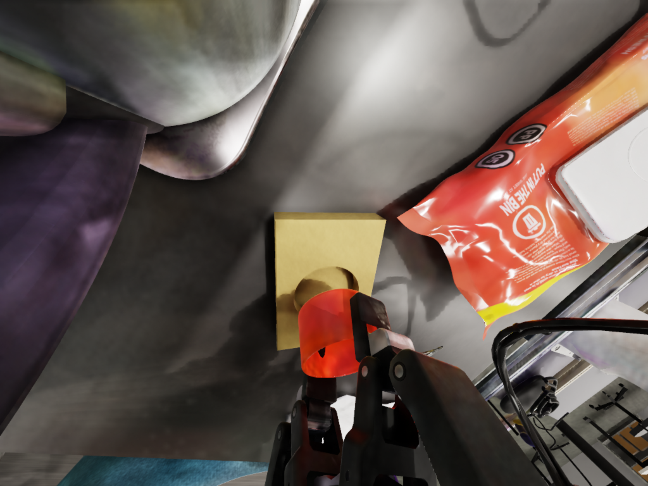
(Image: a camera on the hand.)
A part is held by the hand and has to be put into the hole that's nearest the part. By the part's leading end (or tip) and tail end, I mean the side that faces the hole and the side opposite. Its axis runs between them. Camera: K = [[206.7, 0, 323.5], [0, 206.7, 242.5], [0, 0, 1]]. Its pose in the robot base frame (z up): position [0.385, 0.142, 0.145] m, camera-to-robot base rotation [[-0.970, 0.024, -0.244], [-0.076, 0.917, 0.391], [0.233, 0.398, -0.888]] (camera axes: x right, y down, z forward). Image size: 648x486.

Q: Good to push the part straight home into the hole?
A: No. Swing the part's tail end 7° right and 13° to the near side, pivoting on its leading end. Then guide it straight in.

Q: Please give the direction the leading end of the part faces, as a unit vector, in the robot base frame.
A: [-0.02, -0.25, -0.97]

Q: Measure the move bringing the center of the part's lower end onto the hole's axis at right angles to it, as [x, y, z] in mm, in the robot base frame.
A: [0.3, 0.1, 0.0]
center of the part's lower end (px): [333, 309]
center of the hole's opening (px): [327, 295]
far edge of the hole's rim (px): [336, 318]
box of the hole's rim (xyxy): [293, 266, 358, 321]
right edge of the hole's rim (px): [357, 282]
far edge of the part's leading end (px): [340, 325]
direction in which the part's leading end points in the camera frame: [-0.19, -0.62, 0.76]
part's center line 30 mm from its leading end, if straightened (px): [347, 344]
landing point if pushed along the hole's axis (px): [327, 295]
